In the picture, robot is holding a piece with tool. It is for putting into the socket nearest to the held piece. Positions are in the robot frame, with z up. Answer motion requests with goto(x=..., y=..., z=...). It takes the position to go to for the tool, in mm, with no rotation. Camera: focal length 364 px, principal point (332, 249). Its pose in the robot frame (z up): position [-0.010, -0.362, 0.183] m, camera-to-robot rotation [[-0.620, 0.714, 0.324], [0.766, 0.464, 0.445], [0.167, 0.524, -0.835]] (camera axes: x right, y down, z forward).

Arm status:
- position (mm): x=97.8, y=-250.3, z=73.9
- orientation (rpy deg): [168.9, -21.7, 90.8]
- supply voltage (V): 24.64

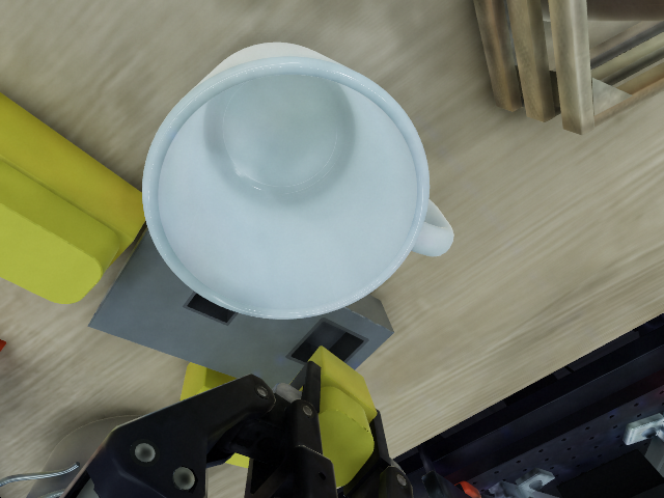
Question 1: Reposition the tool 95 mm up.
goto(x=97.8, y=-250.3, z=168.9)
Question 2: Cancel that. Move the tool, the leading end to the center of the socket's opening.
goto(x=93.2, y=-247.6, z=51.0)
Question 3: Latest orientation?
[168.9, -21.7, 90.8]
